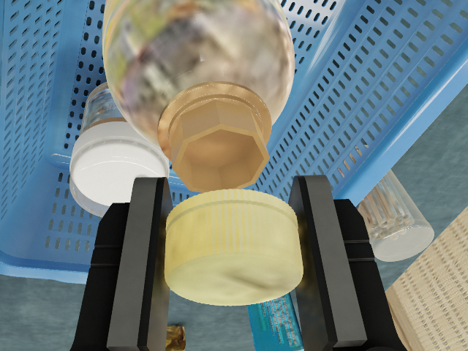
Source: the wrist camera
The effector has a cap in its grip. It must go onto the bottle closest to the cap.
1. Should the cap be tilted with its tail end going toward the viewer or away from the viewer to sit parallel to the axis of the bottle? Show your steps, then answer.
If it were straight, the cap would be seen about 53° from end-on
It's seen about 60° from end-on
Its tail end leans 60 - 53 = 7° away from the viewer, so its leading end points toward the viewer
So: toward
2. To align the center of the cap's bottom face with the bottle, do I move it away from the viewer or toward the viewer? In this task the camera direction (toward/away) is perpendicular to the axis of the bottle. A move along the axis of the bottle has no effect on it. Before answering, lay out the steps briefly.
Leading end at [231, 225], bottle at [222, 163]
Gap along the axis ≈ 16.8 mm
Pushed straight on, it lands at [222, 175]
Its miss has a component of 12.3 px away from the viewer
Scale that way ≈ 2.74 px/mm
Offset = 12.3 / 2.74 = 4.5 mm
So: toward
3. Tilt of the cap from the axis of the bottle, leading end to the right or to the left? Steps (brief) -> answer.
Leading end at [231, 225]
10 mm back along its center line: [232, 265]
If it were straight, that would be at [238, 262]
The difference has a component of 6.3 px to the left
At about 4.6 px/mm, that's 6.3 / 4.6 = 1.4 mm
Its tail end leans asin(1.4 / 10) = 8° that way, so its leading end points to the right
So: right
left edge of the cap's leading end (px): [167, 230]
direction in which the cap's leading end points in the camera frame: [-0.03, -0.80, 0.60]
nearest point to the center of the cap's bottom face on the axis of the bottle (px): [231, 213]
